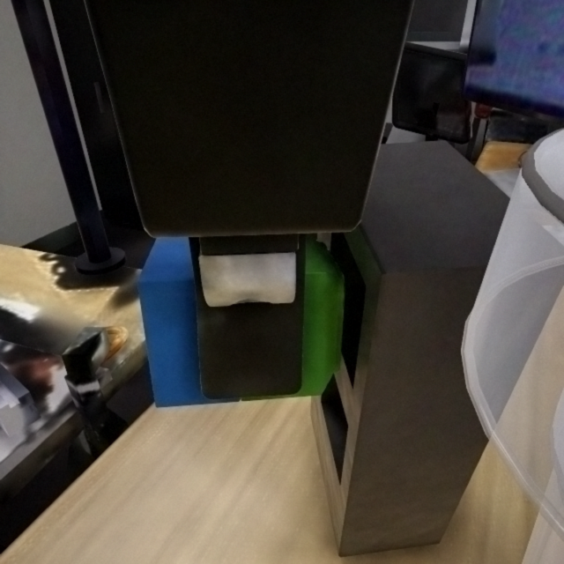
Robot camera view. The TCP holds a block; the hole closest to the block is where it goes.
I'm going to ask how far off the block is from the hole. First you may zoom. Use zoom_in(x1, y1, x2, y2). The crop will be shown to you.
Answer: zoom_in(140, 90, 460, 410)
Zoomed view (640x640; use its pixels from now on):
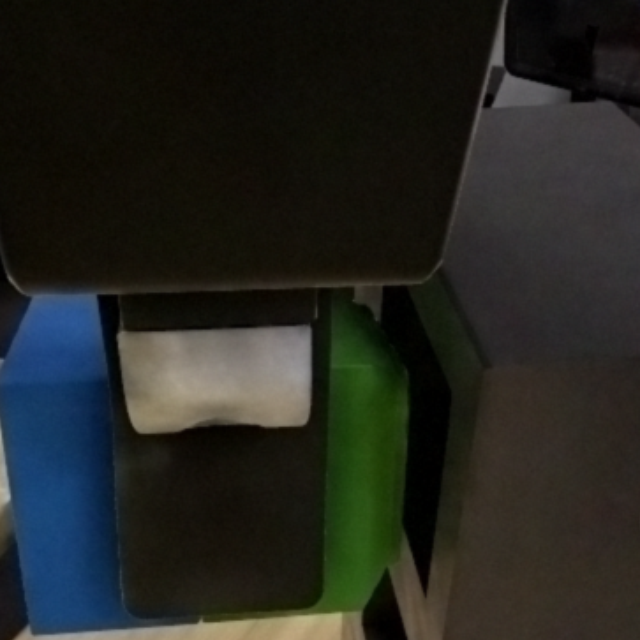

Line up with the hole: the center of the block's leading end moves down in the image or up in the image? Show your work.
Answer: Leading end at (381, 429), hole at (405, 415)
Gap along the axis ≈ 3.0 mm
Pushed straight in, it lands at (404, 427)
Its miss has a component of 11.6 px down in the image
Scale that way ≈ 7.85 px/mm
Offset = 11.6 / 7.85 = 1.5 mm
So: Up

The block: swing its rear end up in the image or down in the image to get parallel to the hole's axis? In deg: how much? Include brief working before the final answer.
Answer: Leading end at (381, 429)
30 mm back along its center line: (145, 441)
If it were straight, that would be at (145, 450)
The difference has a component of 9.0 px up in the image
At about 8.02 px/mm, that's 9.0 / 8.02 = 1.1 mm
Its rear end leans asin(1.1 / 30) = 2° that way, so its leading end points down in the image
So: Down, 2°

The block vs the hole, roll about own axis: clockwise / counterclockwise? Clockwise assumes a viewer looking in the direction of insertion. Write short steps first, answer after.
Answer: Across its leading end, its midline runs from (377, 518) to (386, 331)
Matched to the hole, that would run from (372, 503) to (392, 343)
So it's rolled about 14° counterclockwise
So: Counterclockwise

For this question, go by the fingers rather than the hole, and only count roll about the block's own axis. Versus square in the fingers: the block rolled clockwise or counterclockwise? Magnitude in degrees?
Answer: Counterclockwise, 1°
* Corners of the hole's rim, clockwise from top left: (385, 238), (453, 394), (425, 600), (373, 428)
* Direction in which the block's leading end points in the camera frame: [0.99, -0.05, 0.10]
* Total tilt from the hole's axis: 2°
